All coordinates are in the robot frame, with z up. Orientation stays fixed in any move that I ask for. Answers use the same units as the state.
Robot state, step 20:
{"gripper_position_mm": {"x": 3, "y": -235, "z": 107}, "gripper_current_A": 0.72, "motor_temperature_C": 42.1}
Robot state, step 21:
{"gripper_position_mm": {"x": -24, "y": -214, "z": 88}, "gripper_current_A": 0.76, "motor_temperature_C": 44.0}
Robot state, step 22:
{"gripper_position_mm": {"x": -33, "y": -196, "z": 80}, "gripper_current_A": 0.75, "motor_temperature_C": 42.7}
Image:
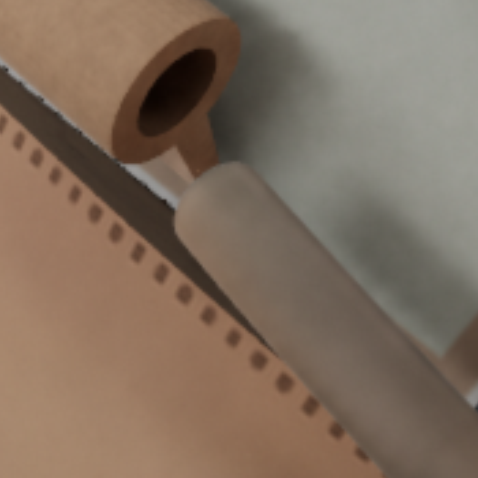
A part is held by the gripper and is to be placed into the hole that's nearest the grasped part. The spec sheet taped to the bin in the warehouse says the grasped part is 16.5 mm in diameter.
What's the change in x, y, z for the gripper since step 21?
{"x": -9, "y": 18, "z": -8}
